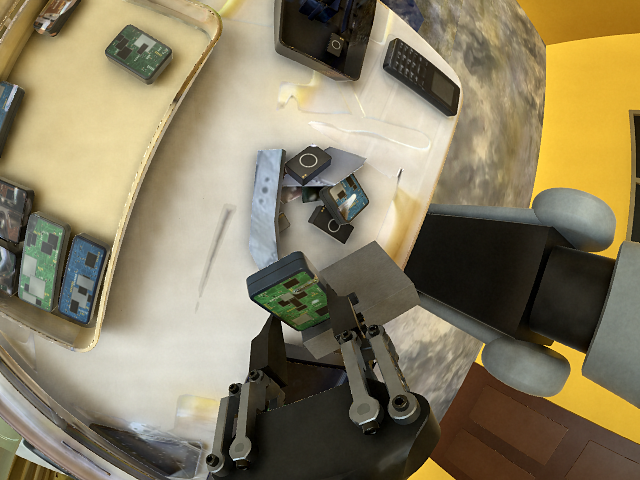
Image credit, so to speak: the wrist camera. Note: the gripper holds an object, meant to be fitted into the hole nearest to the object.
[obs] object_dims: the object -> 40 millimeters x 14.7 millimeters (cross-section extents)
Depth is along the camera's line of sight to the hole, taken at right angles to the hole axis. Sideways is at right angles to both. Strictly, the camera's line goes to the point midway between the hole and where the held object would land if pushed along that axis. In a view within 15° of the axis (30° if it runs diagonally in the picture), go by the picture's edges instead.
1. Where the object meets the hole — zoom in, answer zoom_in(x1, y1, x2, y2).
zoom_in(260, 240, 410, 390)
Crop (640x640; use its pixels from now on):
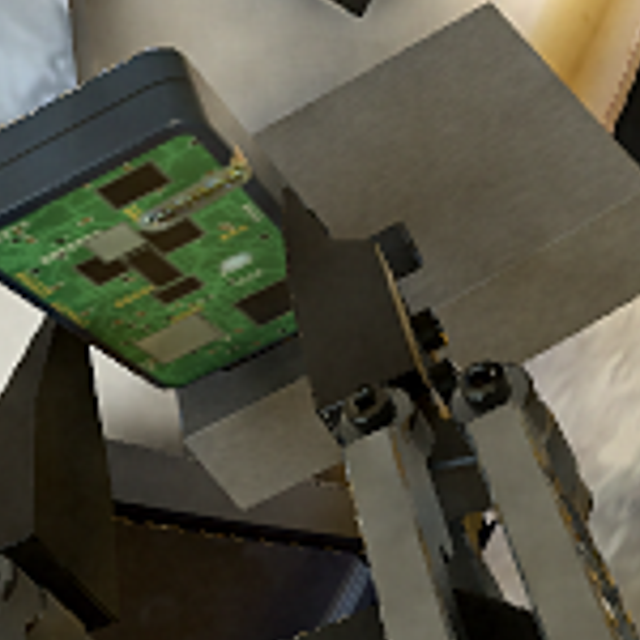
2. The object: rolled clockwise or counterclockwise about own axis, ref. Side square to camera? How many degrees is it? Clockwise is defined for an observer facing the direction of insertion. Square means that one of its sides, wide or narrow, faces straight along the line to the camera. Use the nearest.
Clockwise, 25°
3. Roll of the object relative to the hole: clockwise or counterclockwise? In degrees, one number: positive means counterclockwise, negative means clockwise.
-3
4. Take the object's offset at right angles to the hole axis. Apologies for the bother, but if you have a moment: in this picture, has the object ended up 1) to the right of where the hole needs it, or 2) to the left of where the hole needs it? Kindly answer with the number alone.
2
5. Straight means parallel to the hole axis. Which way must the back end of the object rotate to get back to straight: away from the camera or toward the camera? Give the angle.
Away from the camera, 26°
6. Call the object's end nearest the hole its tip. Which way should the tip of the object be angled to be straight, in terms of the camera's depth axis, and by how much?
Toward the camera, 26°
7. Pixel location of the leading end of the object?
(251, 318)
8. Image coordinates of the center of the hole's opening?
(314, 295)
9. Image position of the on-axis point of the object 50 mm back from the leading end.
(126, 206)
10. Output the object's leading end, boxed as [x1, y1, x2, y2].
[153, 240, 356, 395]
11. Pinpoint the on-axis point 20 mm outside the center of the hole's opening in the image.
(263, 218)
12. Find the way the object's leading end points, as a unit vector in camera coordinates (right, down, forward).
[0.37, 0.54, 0.76]
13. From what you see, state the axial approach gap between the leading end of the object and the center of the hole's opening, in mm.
4.0 mm
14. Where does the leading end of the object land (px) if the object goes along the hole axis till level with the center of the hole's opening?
(261, 332)
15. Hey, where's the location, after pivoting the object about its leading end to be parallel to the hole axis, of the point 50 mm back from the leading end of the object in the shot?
(106, 109)
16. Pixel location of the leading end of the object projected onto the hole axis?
(304, 281)
